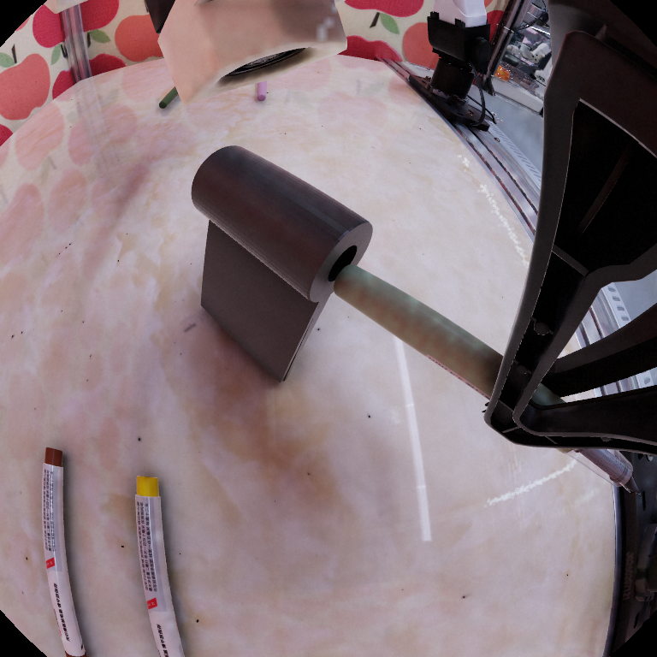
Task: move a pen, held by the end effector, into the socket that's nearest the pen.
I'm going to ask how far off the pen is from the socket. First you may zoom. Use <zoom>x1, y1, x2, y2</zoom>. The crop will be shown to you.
<zoom>270, 180, 470, 380</zoom>
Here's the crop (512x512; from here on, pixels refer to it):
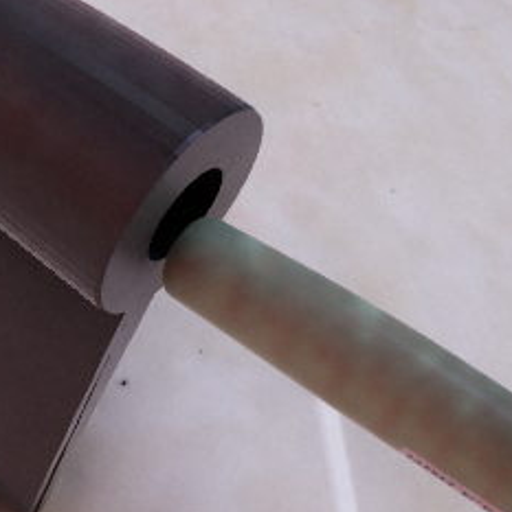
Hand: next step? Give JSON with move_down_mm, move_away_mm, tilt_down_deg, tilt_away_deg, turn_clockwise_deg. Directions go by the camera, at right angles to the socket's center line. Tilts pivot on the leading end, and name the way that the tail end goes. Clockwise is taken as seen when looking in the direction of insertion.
{"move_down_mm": -3.3, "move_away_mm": -0.9, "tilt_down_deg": 6, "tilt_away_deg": 3, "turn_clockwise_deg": 0}
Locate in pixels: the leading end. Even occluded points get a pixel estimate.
(182, 250)
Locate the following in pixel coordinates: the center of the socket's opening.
(186, 215)
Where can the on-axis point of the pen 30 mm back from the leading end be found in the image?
(424, 402)
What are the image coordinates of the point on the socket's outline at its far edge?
(198, 225)
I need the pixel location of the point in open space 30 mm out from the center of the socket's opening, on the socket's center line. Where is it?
(413, 392)
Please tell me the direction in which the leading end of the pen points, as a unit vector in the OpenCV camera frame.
[-0.80, -0.54, 0.27]
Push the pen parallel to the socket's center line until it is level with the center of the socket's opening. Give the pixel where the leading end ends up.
(169, 240)
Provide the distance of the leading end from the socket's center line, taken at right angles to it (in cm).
0.34 cm
